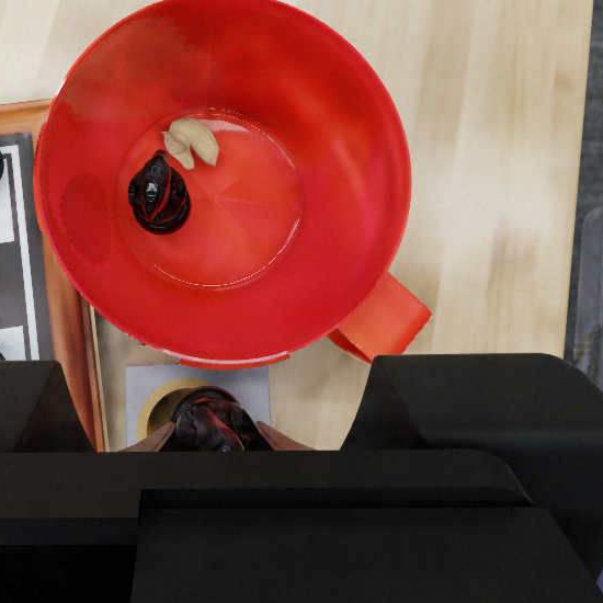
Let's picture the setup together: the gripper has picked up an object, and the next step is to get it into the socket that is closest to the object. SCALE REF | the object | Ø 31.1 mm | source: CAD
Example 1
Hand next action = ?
Tilt the object's tail end 13° away from the camera, pivoting on its leading end. Shift the object 8.2 mm left. Then guide it straight in.
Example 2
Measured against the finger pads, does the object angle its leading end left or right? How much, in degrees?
3° left
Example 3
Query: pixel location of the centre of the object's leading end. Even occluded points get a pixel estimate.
(207, 428)
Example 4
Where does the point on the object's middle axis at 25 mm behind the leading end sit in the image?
(210, 435)
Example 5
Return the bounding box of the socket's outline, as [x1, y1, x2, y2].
[146, 388, 227, 474]
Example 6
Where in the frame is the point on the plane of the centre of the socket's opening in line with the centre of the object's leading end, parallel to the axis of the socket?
(207, 425)
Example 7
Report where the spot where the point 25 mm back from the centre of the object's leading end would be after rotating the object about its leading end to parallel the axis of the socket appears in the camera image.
(213, 453)
